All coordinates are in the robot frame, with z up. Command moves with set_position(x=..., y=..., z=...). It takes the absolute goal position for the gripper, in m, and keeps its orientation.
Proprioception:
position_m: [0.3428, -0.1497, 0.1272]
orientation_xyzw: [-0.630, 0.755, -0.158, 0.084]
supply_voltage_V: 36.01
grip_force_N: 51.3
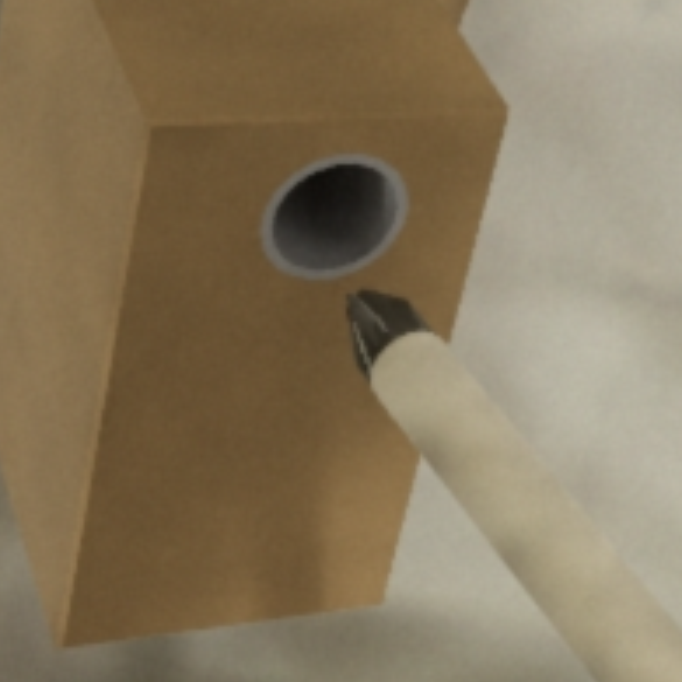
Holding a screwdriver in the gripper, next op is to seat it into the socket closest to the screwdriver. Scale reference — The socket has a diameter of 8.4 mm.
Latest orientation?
[-0.630, 0.755, -0.158, 0.084]
